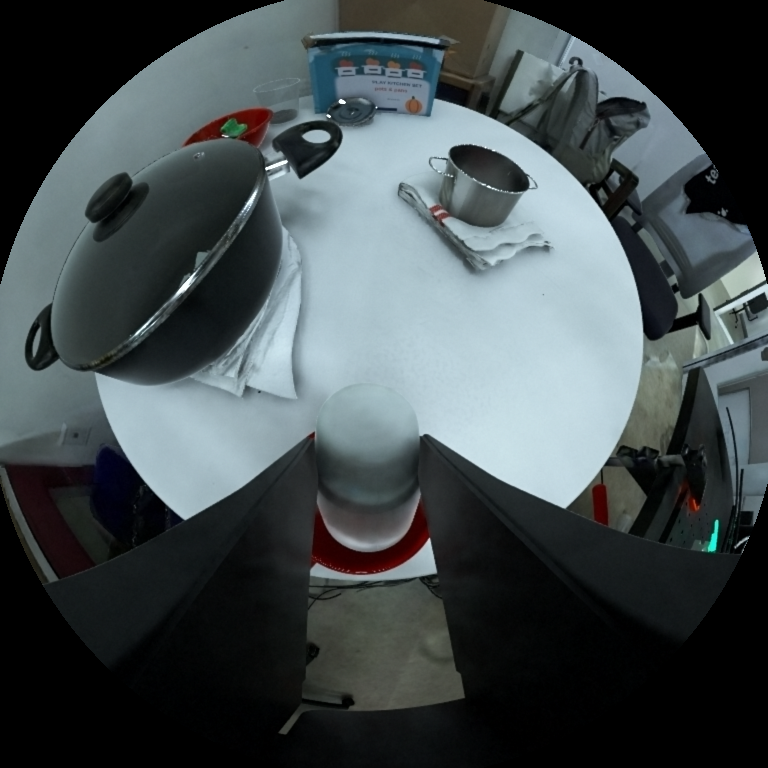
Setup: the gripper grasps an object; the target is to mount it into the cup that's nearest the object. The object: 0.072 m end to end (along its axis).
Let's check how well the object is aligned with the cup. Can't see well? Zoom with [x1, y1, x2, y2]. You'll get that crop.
[180, 370, 520, 710]
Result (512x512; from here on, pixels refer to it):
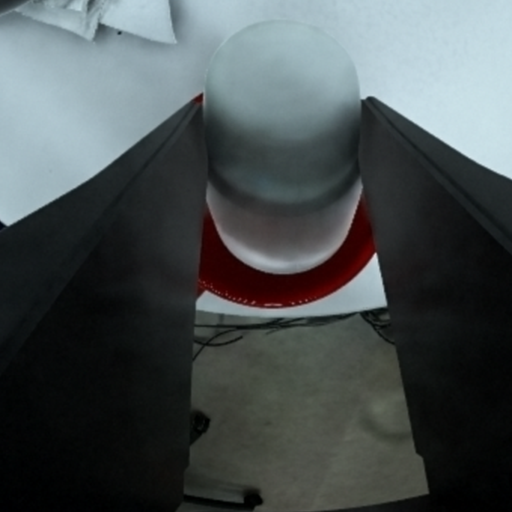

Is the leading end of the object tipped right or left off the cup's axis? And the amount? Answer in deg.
right, 0.5°

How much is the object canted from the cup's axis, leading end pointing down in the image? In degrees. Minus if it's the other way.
27.7

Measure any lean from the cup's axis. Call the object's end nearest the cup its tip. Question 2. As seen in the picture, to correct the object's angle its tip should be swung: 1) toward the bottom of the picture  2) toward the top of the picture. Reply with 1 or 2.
2
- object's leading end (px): [282, 206]
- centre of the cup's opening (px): [270, 199]
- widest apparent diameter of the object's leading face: 139 px
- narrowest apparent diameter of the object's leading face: 130 px
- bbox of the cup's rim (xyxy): [159, 88, 382, 299]
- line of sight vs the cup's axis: 12.8°
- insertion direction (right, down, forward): [-0.07, 0.21, 0.98]
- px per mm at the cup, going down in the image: 2.6

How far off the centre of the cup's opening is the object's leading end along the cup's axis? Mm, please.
Can't tell exactly when looking along the axis: about 9 to 25 mm. A look from the side would settle it.
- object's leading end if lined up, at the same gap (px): [269, 210]
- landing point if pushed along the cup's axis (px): [282, 196]
